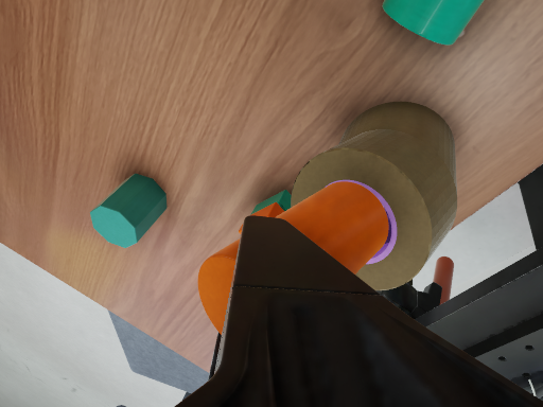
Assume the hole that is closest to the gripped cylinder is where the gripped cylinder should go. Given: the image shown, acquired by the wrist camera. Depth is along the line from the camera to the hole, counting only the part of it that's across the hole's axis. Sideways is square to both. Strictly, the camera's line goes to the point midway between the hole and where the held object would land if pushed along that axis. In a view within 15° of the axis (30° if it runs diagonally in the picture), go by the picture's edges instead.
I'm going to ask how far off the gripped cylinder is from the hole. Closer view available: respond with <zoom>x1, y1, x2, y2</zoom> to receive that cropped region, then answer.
<zoom>250, 80, 450, 280</zoom>
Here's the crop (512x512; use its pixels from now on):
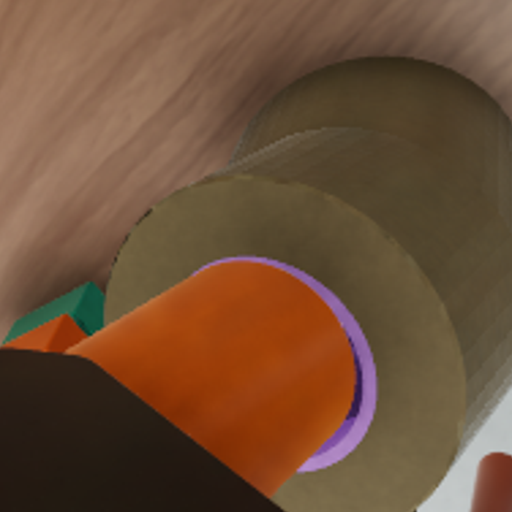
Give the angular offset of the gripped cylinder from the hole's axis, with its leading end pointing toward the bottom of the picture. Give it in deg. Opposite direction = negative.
+0.6
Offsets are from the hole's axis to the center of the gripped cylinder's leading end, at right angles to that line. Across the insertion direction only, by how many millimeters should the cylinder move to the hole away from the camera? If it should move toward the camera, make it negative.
+14.6 mm
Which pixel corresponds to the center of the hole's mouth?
[262, 367]
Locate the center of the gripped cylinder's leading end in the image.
[257, 357]
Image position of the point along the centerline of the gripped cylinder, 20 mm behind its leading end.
[181, 416]
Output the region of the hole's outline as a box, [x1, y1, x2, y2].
[174, 269, 362, 459]
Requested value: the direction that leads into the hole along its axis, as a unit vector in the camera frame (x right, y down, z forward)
[0.61, -0.35, 0.71]
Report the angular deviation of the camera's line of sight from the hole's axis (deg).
37.1°
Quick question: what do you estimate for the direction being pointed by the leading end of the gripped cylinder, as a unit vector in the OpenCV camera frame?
[0.62, -0.34, 0.71]
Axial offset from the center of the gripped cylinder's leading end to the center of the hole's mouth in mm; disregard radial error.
18.9 mm
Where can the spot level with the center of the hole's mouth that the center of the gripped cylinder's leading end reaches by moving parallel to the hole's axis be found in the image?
[316, 310]
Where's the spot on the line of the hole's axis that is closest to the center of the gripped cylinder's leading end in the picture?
[203, 416]
